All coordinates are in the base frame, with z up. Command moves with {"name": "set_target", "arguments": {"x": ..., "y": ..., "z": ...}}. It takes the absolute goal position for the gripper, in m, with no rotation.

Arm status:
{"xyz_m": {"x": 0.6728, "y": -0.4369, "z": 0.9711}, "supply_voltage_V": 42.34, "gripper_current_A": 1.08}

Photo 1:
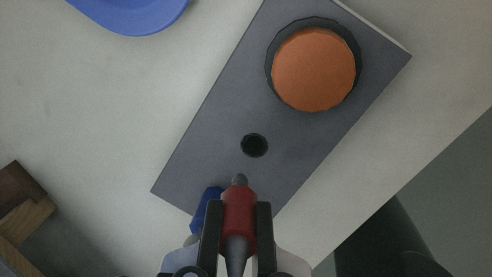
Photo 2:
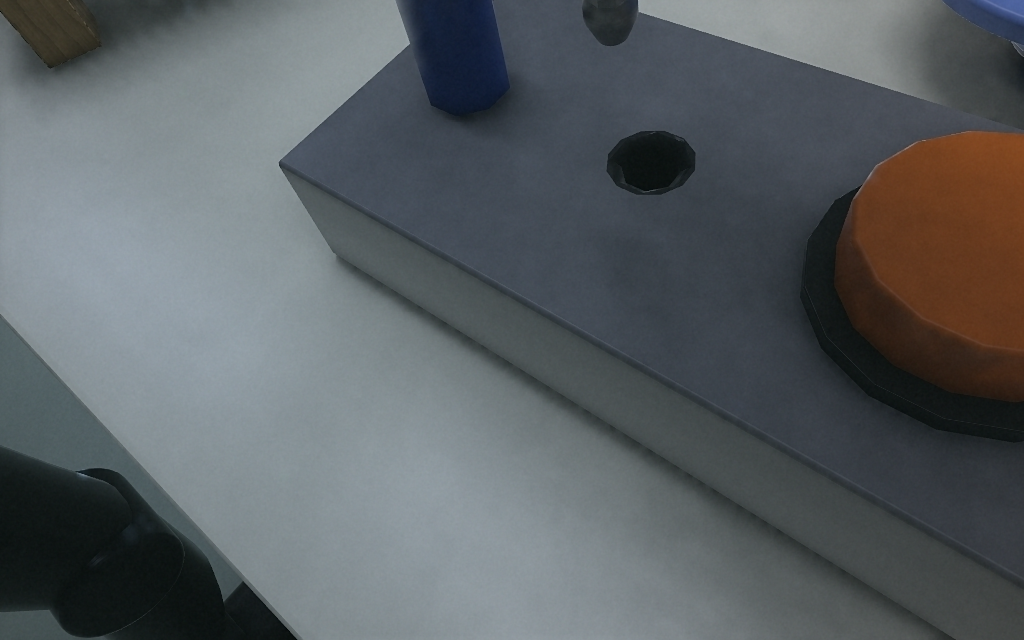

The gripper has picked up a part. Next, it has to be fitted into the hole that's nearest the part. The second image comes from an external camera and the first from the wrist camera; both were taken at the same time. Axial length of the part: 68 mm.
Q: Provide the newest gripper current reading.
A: 1.08 A
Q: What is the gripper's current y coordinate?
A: -0.4369 m
